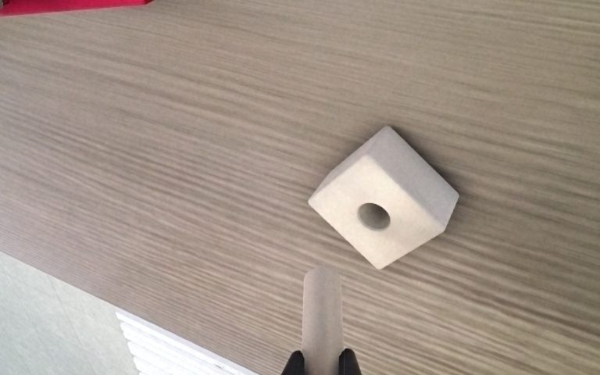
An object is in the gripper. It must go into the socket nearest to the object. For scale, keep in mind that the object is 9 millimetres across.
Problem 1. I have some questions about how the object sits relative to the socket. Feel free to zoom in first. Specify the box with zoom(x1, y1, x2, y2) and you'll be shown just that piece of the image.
zoom(170, 125, 420, 375)
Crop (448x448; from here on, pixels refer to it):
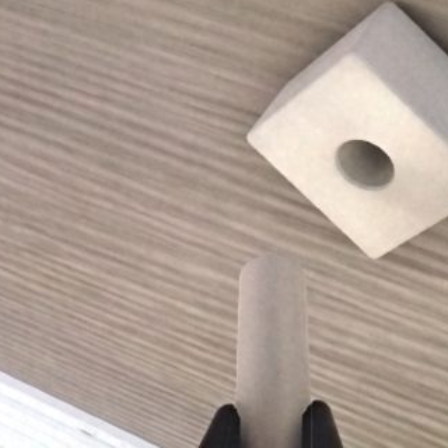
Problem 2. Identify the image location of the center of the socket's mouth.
(363, 166)
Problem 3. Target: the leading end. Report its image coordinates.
(272, 275)
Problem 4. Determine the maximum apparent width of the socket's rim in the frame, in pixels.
62
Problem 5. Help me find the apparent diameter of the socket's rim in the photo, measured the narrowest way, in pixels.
44
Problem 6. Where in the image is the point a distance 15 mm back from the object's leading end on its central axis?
(273, 368)
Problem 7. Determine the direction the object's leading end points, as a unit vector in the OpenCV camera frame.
[0.03, -0.63, 0.78]
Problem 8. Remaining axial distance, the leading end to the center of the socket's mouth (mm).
26.3 mm
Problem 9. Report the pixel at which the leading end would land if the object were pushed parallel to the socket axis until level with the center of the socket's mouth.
(344, 161)
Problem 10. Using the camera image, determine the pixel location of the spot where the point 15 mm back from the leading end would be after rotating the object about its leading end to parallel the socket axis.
(221, 357)
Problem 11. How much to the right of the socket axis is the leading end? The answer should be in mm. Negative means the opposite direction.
-2.9
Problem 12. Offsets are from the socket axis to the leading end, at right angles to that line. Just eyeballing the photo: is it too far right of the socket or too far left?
It's too far left.
